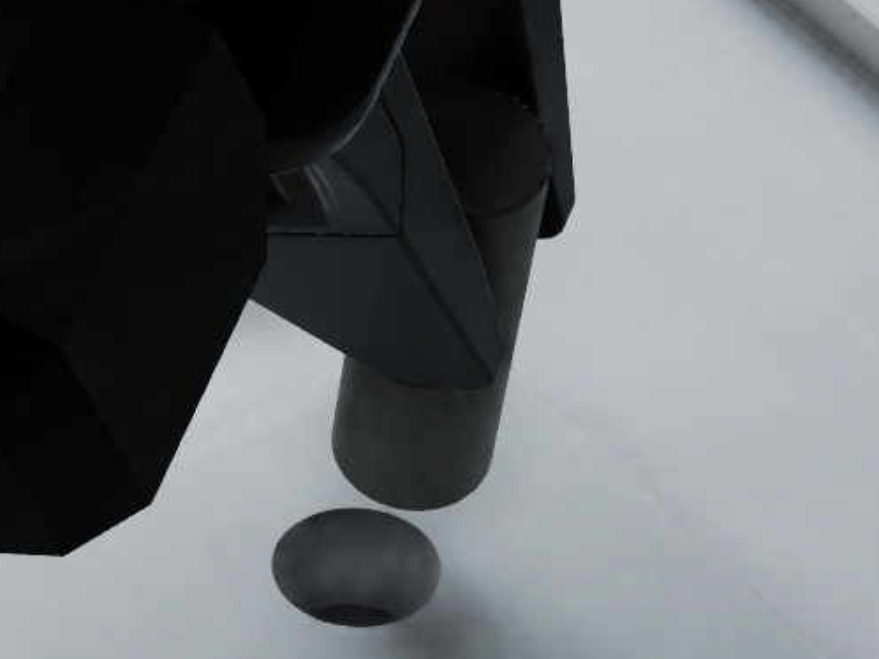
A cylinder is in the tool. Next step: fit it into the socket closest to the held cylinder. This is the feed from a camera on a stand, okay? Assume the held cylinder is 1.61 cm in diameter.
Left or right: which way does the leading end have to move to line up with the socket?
Left

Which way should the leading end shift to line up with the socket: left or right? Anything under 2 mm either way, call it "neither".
Left

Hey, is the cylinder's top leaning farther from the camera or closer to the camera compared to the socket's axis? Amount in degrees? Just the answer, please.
12.1 degrees closer

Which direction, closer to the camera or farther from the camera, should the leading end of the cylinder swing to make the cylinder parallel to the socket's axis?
Closer

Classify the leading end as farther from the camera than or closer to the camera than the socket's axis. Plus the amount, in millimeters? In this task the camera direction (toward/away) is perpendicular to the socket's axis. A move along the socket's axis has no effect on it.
5 mm farther

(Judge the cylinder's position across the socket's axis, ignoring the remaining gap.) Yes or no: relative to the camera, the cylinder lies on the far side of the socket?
Yes

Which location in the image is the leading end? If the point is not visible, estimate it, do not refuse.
(411, 446)

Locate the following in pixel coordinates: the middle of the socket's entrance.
(356, 566)

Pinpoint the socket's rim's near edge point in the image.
(352, 625)

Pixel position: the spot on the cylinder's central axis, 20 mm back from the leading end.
(433, 329)

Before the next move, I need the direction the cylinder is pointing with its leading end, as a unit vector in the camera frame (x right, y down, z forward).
[-0.05, 0.57, 0.82]

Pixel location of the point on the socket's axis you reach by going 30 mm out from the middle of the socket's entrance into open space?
(370, 344)

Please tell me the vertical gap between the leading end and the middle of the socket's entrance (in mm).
12

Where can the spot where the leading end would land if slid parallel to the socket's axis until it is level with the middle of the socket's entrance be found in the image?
(405, 534)

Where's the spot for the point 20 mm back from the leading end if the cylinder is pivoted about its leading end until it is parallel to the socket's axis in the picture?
(421, 296)
